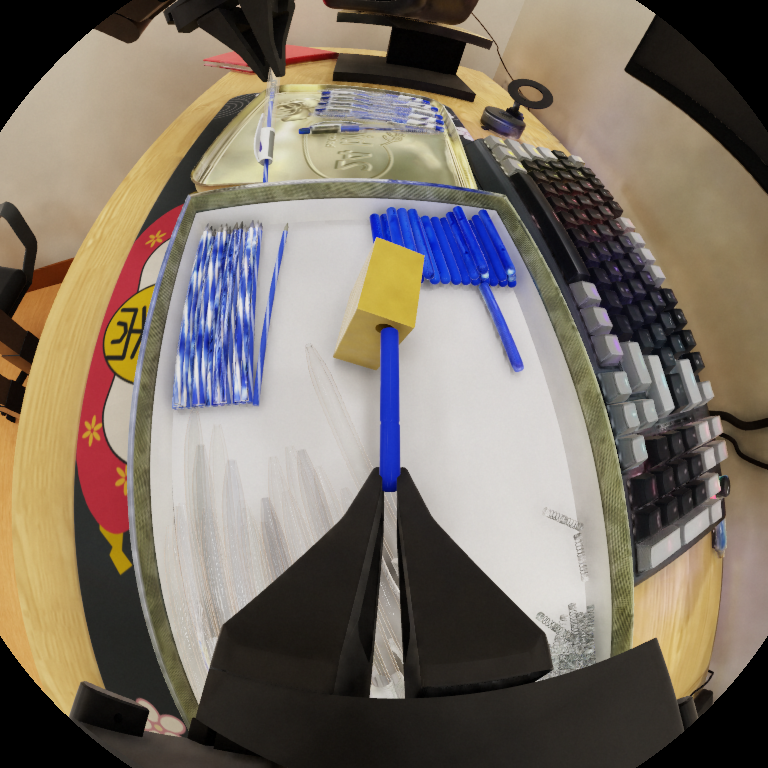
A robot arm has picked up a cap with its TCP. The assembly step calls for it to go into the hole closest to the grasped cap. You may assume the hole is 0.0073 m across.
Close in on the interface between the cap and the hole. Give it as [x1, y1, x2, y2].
[330, 300, 440, 410]
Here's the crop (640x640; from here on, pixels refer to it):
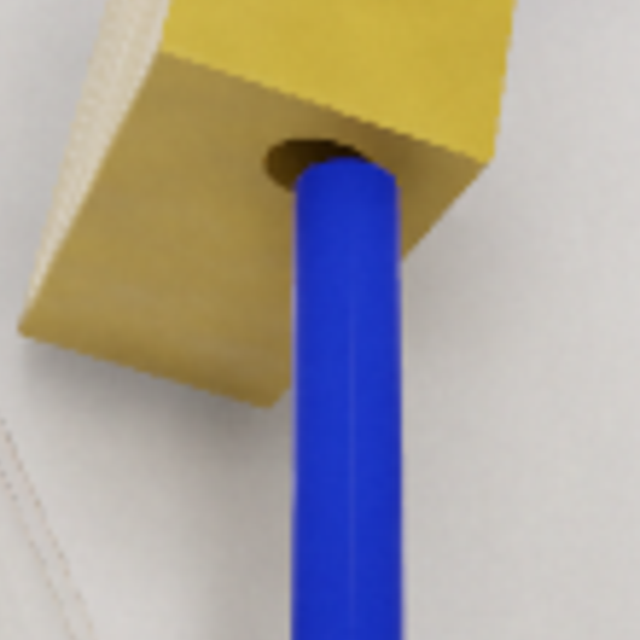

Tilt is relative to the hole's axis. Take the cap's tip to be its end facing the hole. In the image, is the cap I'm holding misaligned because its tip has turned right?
No

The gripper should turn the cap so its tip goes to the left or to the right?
So the tip goes to the right.

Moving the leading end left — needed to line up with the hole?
yes

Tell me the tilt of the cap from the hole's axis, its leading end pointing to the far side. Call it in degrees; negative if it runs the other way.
-2.1

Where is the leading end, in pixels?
(346, 183)

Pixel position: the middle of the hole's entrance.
(321, 171)

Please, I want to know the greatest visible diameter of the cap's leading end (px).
105

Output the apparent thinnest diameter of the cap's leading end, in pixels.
51

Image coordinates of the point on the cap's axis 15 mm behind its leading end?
(347, 405)

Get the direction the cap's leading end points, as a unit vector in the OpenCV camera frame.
[0.00, -0.94, 0.34]

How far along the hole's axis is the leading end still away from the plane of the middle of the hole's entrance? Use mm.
1 mm

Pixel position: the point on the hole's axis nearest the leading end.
(319, 179)

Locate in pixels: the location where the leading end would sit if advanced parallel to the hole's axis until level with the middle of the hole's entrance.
(347, 175)

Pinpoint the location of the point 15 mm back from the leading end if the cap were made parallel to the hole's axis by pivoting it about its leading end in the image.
(306, 396)
